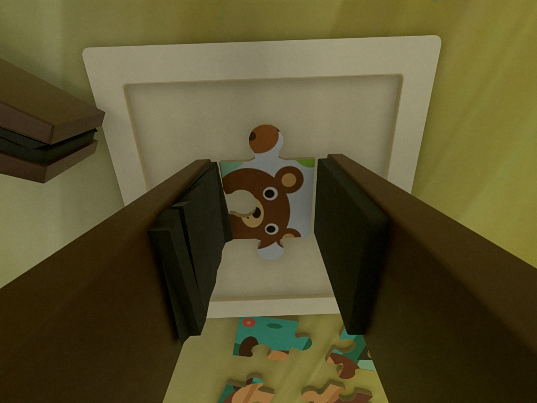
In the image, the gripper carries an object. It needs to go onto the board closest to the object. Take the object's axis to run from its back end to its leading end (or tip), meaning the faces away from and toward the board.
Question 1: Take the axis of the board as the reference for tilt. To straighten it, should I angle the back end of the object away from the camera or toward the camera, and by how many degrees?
Toward the camera, 7 degrees
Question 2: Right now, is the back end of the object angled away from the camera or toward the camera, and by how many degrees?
Away from the camera, 7 degrees
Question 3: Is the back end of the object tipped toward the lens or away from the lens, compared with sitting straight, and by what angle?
Away from the lens, 7°
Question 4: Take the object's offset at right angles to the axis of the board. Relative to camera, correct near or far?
Far
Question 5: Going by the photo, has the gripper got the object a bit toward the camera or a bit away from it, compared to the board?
A bit toward the camera, 6.4 mm.
